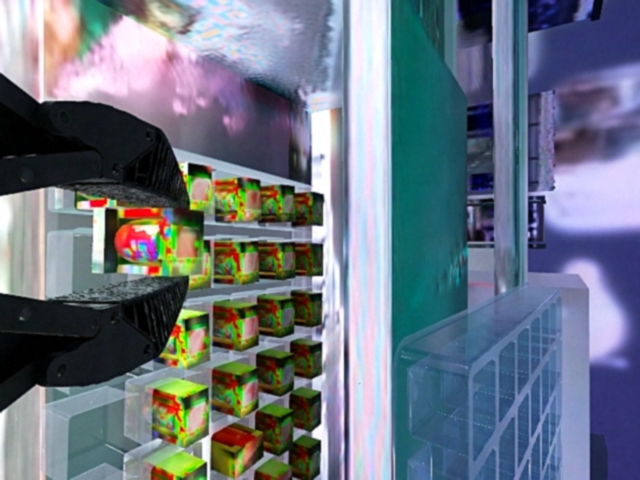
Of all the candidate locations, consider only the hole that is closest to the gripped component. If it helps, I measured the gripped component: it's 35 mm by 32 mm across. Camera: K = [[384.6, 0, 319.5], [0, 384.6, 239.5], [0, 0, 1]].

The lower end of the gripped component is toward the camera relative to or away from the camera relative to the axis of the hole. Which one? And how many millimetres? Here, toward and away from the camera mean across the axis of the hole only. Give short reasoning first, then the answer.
Leading end at (118, 241), hole at (111, 265)
Gap along the axis ≈ 10.2 mm
Pushed straight in, it lands at (108, 241)
Its miss has a component of 4.1 px toward the camera
Scale that way ≈ 1.76 px/mm
Offset = 4.1 / 1.76 = 2.3 mm
Answer: Toward, 2.3 mm
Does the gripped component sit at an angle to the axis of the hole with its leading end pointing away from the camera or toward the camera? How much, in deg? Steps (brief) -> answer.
If it were straight, the gripped component would be seen about 31° from end-on
It's seen about 35° from end-on
Its tail end leans 35 - 31 = 4° away from the camera, so its leading end points toward the camera
Answer: Toward, 4°
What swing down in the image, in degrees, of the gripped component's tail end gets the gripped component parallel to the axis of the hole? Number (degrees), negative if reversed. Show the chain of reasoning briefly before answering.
Leading end at (118, 241)
50 mm back along its center line: (185, 242)
If it were straight, that would be at (179, 241)
The difference has a component of 0.9 px down in the image
At about 2.07 px/mm, that's 0.9 / 2.07 = 0.4 mm
Its tail end leans asin(0.4 / 50) = 0° that way
Answer: 0
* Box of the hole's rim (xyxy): [71, 227, 144, 305]
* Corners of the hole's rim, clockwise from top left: (73, 227), (144, 230), (142, 297), (71, 305)
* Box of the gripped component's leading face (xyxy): [90, 215, 143, 265]
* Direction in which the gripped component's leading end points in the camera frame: [-0.89, -0.01, 0.46]
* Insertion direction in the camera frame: [-0.86, 0.00, 0.52]
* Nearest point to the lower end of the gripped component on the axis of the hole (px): (121, 265)
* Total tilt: 4°
